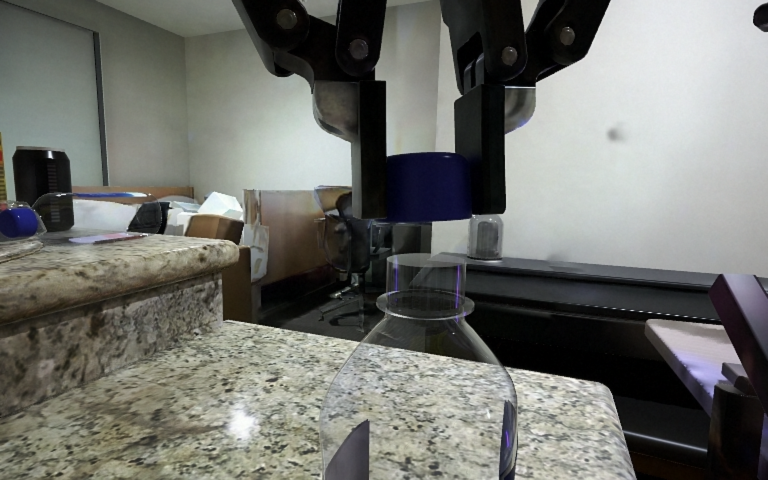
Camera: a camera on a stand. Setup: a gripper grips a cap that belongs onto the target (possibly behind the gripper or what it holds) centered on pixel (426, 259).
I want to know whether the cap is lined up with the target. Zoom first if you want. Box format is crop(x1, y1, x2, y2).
crop(330, 120, 530, 320)
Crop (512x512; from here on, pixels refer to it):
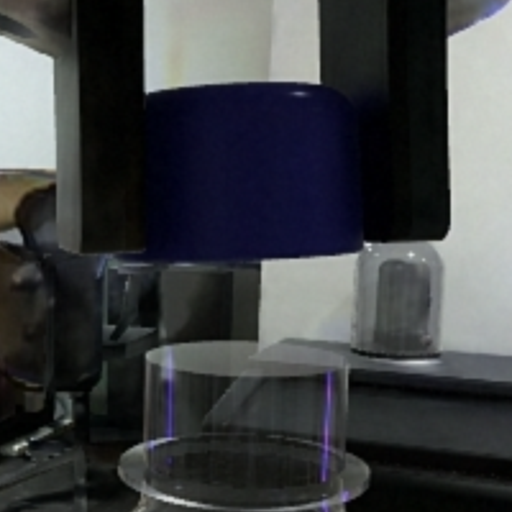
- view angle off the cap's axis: 88°
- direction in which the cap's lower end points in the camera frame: [0.04, 1.00, 0.08]
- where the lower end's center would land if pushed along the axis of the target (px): (233, 355)
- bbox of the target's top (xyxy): [144, 340, 349, 376]
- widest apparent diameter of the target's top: 205 px
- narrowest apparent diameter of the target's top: 35 px
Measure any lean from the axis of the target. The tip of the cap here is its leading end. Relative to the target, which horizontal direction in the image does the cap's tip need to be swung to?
Left
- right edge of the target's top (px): (349, 360)
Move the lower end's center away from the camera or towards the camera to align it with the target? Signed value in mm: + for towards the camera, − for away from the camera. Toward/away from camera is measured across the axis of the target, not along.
0.9
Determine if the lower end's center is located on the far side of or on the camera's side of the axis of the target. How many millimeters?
0.9 mm to the far side
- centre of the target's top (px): (246, 356)
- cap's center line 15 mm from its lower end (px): (232, 135)
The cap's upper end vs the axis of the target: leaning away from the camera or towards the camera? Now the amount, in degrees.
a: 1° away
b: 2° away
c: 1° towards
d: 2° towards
b
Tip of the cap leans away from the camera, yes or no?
No
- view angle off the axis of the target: 80°
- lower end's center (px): (236, 256)
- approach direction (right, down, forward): [-0.02, 0.99, 0.13]
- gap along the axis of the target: 12.6 mm
